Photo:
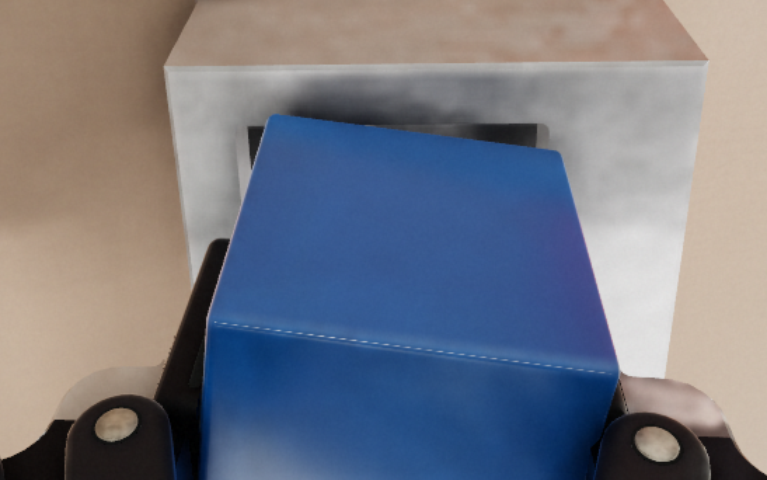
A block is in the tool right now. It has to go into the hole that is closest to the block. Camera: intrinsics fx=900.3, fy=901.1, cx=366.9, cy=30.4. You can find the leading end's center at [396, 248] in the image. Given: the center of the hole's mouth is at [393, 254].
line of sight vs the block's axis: 38 degrees
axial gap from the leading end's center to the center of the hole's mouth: 2.7 mm
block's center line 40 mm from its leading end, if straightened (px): [398, 431]
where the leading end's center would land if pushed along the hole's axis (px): [396, 239]
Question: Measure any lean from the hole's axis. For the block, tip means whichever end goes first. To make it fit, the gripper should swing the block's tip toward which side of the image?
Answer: Left
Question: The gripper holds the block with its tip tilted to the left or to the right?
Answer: The tip is tilted to the right.
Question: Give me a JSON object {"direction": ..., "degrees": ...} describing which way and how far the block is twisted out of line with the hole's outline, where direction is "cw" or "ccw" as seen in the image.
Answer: {"direction": "cw", "degrees": 8}
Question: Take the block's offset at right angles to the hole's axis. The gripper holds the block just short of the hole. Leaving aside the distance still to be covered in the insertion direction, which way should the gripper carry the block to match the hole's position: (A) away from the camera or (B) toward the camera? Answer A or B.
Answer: A
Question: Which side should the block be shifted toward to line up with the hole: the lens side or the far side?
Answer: the far side
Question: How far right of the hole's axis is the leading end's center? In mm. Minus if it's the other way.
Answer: 0.6
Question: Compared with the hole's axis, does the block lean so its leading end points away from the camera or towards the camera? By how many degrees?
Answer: towards, 1 degree
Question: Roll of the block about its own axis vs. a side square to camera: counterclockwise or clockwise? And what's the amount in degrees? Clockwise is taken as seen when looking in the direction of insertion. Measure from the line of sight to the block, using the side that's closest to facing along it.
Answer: clockwise, 6 degrees
